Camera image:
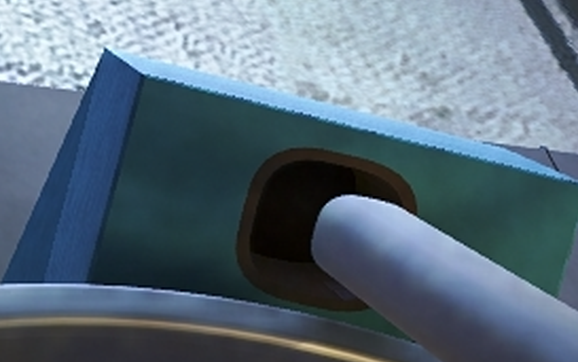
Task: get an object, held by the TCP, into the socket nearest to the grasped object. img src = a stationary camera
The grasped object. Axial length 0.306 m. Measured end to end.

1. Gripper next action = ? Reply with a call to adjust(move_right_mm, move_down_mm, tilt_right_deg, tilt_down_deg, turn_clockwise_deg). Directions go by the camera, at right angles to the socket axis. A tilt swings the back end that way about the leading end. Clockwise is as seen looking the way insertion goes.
adjust(-1.1, 1.2, 0, -1, 0)

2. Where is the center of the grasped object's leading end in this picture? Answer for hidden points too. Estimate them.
(361, 237)

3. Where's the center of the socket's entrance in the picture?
(326, 229)

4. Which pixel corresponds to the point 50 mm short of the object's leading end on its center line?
(509, 356)

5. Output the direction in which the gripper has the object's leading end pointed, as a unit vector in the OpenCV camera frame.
[-0.10, -0.18, 0.98]

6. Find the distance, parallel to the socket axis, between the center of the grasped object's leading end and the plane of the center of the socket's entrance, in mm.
11.5 mm

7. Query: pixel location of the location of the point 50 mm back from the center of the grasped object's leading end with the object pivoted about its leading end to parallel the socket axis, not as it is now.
(509, 344)

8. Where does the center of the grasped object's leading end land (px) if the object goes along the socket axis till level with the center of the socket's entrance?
(336, 219)
